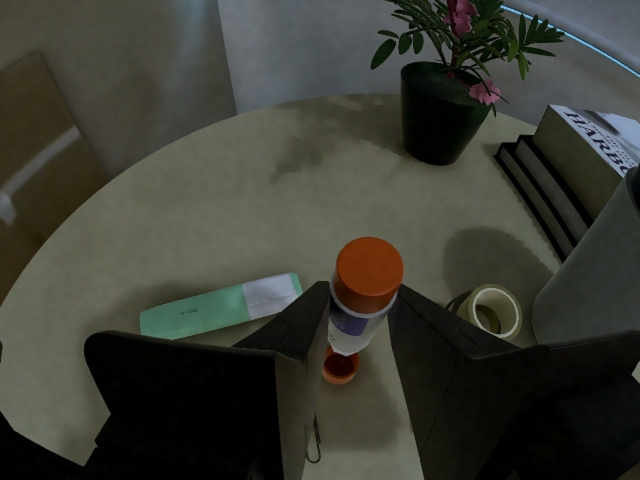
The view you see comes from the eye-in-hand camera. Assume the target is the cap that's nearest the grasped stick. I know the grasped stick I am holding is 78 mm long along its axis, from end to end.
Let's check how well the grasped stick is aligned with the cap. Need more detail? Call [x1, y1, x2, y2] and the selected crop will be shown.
[260, 240, 410, 390]
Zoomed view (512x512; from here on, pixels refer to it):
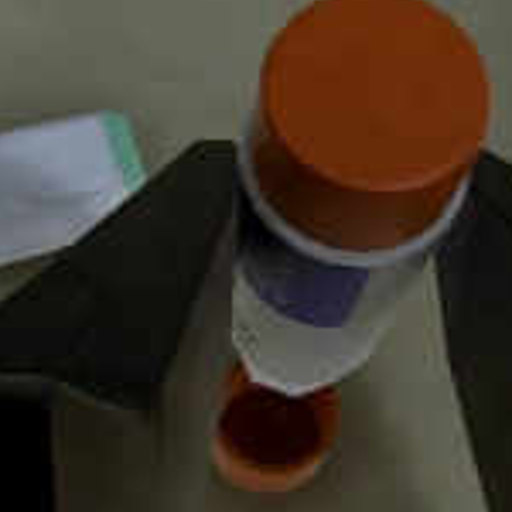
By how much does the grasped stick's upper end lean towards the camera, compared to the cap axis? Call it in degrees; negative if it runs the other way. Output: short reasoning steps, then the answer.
If it were straight, the grasped stick would be seen about 19° from end-on
It's seen about 15° from end-on
Its upper end leans 19 - 15 = 4° towards the camera, so its leading end points away from the camera
Answer: 4
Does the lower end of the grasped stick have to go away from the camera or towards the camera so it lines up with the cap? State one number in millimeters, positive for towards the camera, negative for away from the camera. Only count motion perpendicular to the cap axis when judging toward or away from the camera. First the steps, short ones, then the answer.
Leading end at [294, 339], cap at [275, 411]
Gap along the axis ≈ 28.3 mm
Pushed straight in, it lands at [279, 391]
Its miss has a component of 20.3 px away from the camera
Scale that way ≈ 5.79 px/mm
Offset = 20.3 / 5.79 = 3.5 mm
Answer: 3.5
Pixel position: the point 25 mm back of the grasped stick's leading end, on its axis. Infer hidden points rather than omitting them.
[311, 287]
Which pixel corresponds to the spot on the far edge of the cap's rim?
[289, 360]
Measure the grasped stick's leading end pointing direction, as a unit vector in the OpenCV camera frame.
[-0.01, 0.53, 0.85]
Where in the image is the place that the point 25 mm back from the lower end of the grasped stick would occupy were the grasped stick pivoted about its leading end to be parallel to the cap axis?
[311, 274]
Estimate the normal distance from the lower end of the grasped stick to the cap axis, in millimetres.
3.5
